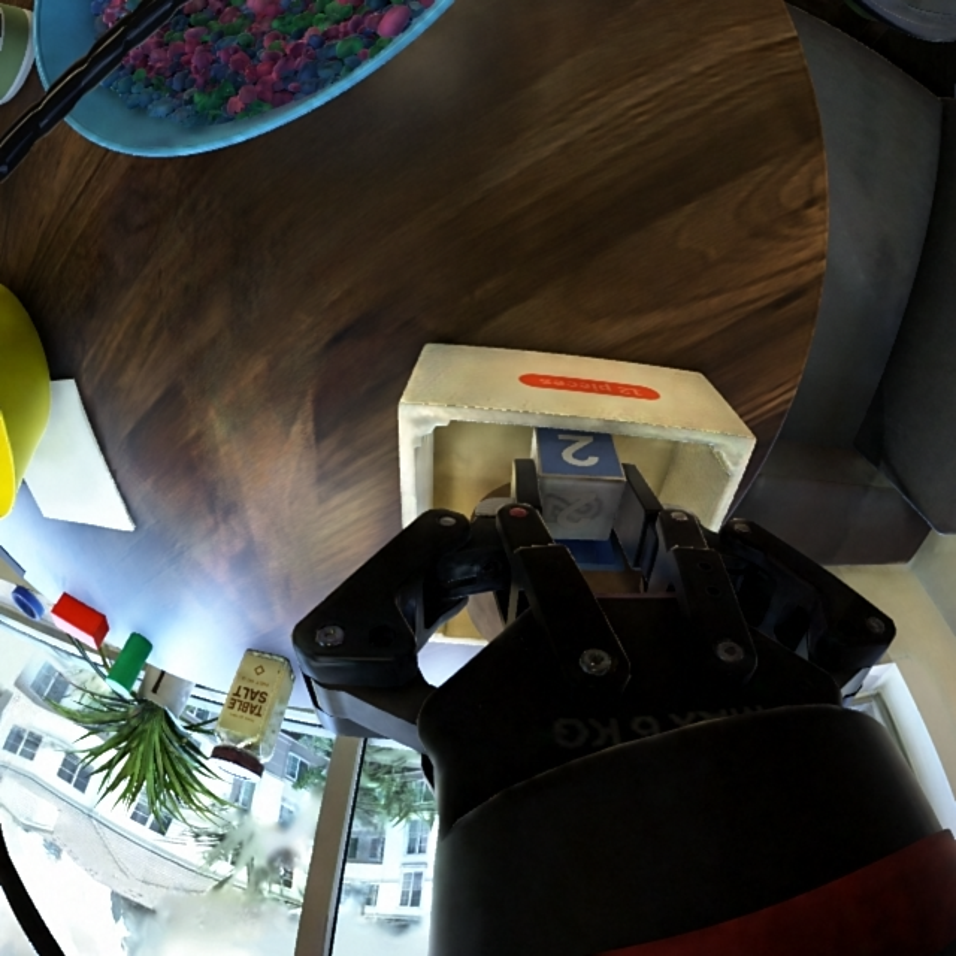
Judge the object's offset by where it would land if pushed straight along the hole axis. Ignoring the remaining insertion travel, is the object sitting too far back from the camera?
Yes.
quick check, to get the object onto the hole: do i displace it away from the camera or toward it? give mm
toward the camera, 9.4 mm
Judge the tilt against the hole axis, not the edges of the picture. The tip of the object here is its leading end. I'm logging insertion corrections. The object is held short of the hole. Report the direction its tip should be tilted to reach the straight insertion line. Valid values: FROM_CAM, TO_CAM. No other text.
TO_CAM
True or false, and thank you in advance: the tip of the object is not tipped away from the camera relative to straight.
False
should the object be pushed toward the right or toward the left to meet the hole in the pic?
toward the right
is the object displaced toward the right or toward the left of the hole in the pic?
toward the left
